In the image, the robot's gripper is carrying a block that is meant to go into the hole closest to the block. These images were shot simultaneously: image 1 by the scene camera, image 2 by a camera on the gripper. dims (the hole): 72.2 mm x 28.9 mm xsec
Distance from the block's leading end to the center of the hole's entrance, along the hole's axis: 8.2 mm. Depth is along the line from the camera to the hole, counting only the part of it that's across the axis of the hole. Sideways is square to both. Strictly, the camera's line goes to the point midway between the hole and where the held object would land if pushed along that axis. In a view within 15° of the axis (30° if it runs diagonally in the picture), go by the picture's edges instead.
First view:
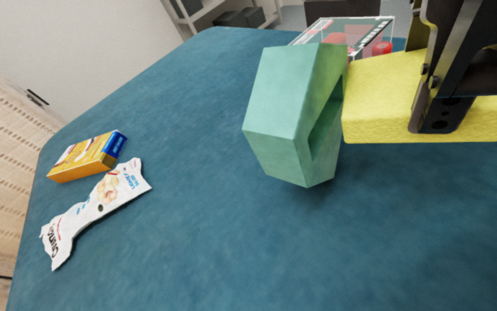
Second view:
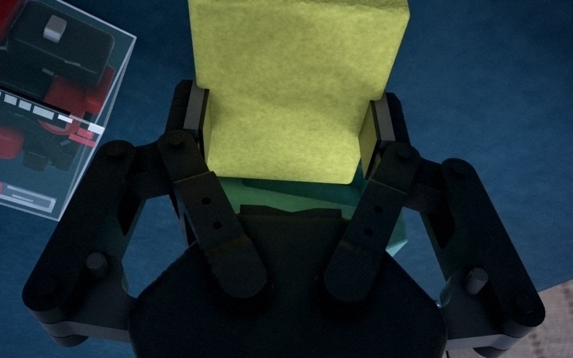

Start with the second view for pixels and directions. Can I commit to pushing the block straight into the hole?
No. Swing the block's back end 9.7 deg to the right and 8.1 deg further from the camera, pivoting on its leading end. Move the block 17.8 mm to the right and 7.2 mm further from the camera. Then push it straight in.
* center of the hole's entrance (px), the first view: [327, 116]
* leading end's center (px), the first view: [346, 100]
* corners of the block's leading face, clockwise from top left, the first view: [349, 60], [351, 86], [344, 144], [340, 119]
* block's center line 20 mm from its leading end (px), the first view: [376, 97]
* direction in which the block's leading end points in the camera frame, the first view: [-0.85, -0.02, 0.53]
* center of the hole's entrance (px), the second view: [311, 176]
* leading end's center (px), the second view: [280, 159]
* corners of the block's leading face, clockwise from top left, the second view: [212, 134], [348, 143], [351, 186], [206, 177]
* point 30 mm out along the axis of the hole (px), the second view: [332, 137]
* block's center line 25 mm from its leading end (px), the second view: [283, 127]
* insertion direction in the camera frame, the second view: [-0.28, 0.59, 0.75]
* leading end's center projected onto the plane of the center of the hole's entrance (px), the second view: [275, 170]
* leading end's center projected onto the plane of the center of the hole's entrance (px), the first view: [336, 99]
